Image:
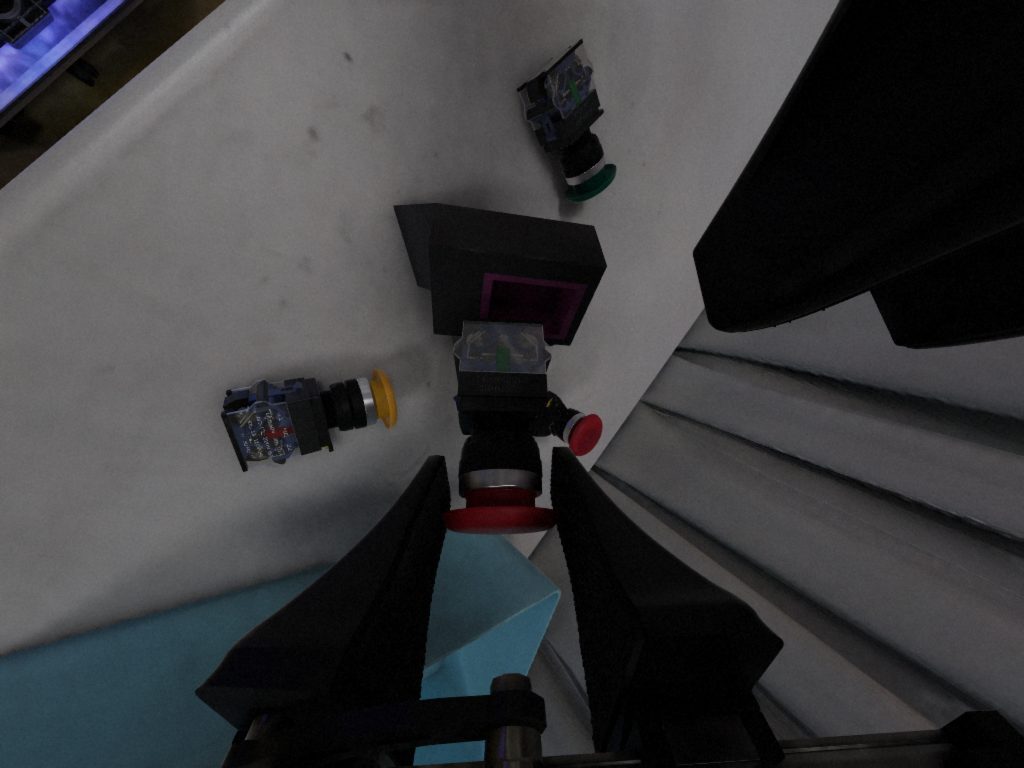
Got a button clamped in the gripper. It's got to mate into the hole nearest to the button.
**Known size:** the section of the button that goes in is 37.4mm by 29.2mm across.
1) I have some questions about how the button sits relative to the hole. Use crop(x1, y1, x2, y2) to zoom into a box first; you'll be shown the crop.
crop(310, 250, 750, 690)
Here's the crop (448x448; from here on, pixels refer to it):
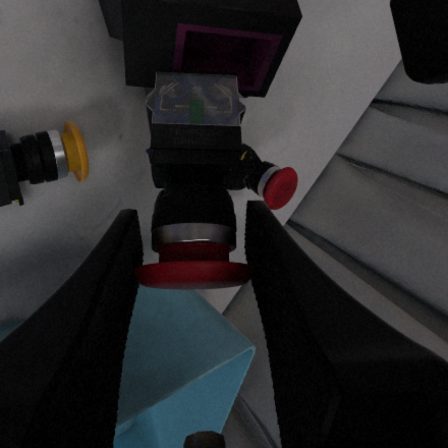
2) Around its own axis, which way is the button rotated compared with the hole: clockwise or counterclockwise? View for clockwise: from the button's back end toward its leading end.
counterclockwise
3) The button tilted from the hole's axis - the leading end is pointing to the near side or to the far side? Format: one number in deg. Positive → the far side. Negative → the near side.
-6
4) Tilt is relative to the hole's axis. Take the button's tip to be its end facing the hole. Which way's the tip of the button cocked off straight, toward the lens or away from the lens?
Toward
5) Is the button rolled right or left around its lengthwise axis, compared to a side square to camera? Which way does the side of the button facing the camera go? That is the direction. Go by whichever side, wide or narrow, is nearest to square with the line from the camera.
right
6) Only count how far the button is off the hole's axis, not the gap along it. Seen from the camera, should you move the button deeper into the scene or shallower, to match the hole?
Deeper
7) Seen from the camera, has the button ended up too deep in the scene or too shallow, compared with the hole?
Too shallow
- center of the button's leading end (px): [195, 92]
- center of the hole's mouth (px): [223, 61]
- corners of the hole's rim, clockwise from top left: [186, 30], [272, 40], [253, 86], [179, 80]
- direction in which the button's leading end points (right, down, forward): [-0.01, -0.88, 0.47]
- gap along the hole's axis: 21 mm
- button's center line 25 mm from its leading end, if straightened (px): [196, 140]
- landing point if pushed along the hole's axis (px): [194, 58]
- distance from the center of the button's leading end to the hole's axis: 14 mm
